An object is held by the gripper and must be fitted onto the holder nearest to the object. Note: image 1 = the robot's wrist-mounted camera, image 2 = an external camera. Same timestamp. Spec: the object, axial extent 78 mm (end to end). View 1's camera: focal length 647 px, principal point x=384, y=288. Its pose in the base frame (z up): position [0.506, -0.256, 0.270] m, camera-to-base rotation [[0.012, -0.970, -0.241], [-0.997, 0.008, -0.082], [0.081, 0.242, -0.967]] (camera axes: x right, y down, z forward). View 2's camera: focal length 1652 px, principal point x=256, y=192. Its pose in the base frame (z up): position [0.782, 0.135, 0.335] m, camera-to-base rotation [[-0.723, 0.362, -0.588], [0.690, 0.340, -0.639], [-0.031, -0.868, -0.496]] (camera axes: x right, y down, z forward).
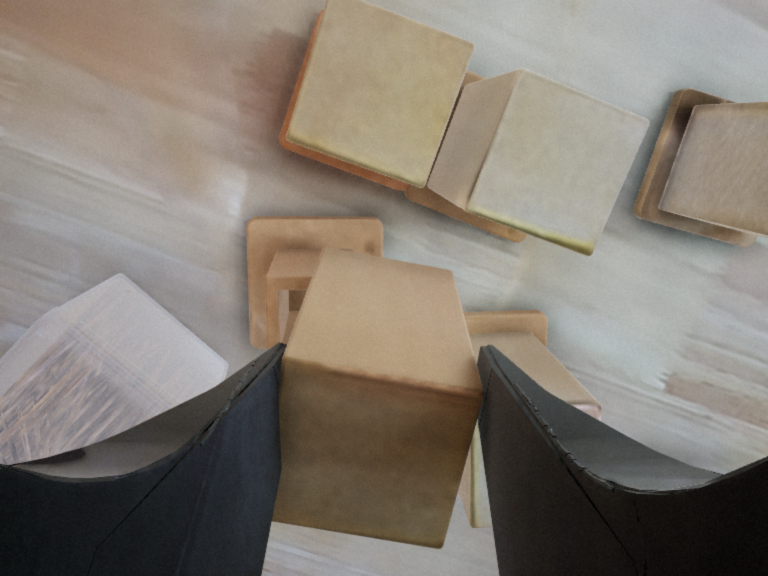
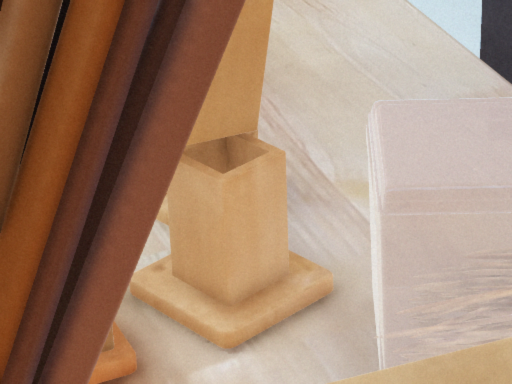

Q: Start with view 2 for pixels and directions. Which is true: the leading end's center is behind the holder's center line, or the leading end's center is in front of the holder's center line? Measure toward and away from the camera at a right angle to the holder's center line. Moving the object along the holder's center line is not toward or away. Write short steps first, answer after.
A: View 2: leading end at x=177, y=115, holder at x=224, y=151
View 1: leading end at x=376, y=318, holder at x=312, y=321
Let g be the gap along the axis, d the offset away from view 2's camera, and s the offset to the right in view 2
s ≈ -16.0 mm
In view 2 it looks 13.8 mm out along the axis: 0.88 g + 0.47 d + 0.01 s = 13.8
In view 1 it looks 20.8 mm across the axis (right is positive): 0.82 d - 0.57 s = 20.8
Solving: g = 8.3 mm, d = 14.2 mm
Final answer: Behind
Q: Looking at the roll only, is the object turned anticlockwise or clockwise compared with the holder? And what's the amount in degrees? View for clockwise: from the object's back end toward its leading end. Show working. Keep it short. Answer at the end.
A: Across its leading end, its midline runs from x=126, y=125 to x=227, y=105
Matched to the holder, that would run from x=131, y=129 to x=221, y=101
So it's rolled about 9° clockwise
Final answer: 9° clockwise
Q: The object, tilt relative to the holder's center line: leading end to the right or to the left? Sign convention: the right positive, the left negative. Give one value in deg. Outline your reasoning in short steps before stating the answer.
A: Leading end at x=177, y=115
10 mm back along its center line: x=180, y=90
If it were straight, that would be at x=176, y=90
The difference has a component of 4.1 px to the right
At about 2.82 px/mm, that's 4.1 / 2.82 = 1.5 mm
Its back end leans asin(1.5 / 10) = 9° that way, so its leading end points to the left
Final answer: -9
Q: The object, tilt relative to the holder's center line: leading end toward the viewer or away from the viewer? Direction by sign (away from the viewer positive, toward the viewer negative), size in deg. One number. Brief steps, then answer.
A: If it were straight, the object would be seen about 63° from end-on
It's seen about 63° from end-on
Its back end leans 63 - 63 = 0°
Final answer: 0
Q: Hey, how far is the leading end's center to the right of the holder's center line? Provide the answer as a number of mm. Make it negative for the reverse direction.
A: -16.0
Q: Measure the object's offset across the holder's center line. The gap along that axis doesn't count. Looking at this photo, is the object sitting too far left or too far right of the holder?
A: It's sitting too far left.
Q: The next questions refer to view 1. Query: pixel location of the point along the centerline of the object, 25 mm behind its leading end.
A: x=374, y=352
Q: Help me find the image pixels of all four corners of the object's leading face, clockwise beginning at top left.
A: x=322, y=246, x=454, y=269, x=427, y=386, x=304, y=365
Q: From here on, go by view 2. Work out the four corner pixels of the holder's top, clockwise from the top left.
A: x=162, y=152, x=226, y=122, x=287, y=151, x=222, y=182
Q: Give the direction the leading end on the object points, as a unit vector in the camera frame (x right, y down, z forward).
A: [-0.11, 0.87, 0.49]
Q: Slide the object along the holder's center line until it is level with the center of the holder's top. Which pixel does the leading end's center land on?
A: x=178, y=135
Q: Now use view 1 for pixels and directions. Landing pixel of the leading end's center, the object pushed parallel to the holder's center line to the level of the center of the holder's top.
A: x=375, y=311
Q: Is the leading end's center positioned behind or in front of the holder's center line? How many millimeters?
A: 1.5 mm in front
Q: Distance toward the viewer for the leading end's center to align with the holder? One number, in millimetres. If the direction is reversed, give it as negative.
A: -1.5
